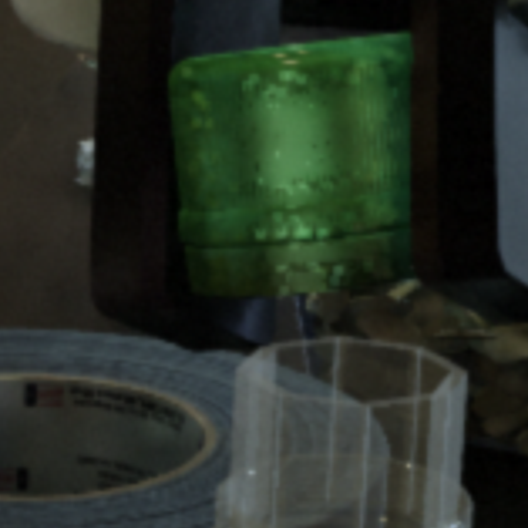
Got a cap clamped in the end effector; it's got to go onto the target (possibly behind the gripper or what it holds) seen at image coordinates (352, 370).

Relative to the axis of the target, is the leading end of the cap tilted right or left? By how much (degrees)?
Right, 10 degrees
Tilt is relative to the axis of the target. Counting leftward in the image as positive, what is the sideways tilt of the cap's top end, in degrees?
10°
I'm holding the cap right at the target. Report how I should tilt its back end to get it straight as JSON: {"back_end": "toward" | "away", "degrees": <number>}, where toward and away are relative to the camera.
{"back_end": "toward", "degrees": 9}
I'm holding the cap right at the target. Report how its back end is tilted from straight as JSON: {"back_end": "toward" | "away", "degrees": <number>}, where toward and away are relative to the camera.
{"back_end": "away", "degrees": 9}
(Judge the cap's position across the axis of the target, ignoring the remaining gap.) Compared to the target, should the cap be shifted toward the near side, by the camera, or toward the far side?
Toward the far side, 9.1 mm.
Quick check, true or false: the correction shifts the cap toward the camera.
False
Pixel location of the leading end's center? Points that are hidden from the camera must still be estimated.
(338, 274)
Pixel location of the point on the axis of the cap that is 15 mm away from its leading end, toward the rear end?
(317, 101)
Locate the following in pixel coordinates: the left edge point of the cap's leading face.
(191, 292)
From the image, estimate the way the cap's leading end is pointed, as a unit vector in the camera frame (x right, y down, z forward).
[0.12, 0.99, 0.02]
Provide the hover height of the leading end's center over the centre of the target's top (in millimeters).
11.3 mm
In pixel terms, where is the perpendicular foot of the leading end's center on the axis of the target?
(359, 248)
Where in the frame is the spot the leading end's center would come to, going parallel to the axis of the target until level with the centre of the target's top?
(330, 401)
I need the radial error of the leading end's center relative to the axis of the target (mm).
9.3 mm
